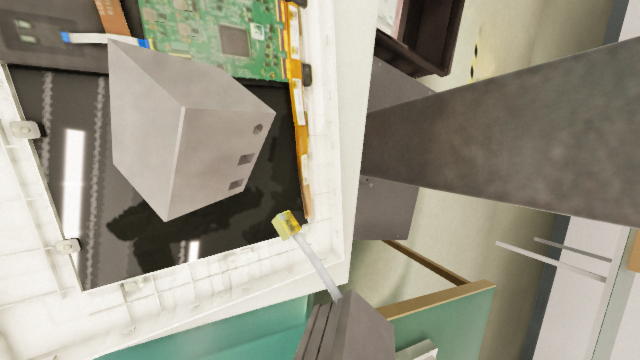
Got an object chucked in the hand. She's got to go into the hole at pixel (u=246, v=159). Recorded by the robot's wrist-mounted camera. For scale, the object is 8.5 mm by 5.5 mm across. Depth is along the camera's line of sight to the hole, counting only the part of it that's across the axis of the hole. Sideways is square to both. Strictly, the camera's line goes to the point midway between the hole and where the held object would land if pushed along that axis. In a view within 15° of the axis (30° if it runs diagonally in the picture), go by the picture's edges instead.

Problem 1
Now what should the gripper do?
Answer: Swing the object's tail end 13.7° toward the top of the picture, pivoting on its leading end. Move the object 8.7 mm toward the top of the picture and 3.5 mm to the far side. Then guide it straight in.
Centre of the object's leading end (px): (280, 215)
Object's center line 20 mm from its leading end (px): (303, 252)
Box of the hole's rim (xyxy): [236, 152, 255, 166]
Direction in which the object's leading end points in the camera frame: [-0.57, -0.78, 0.25]
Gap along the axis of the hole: 35.5 mm
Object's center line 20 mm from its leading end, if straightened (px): (311, 244)
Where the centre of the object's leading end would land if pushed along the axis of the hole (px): (230, 168)
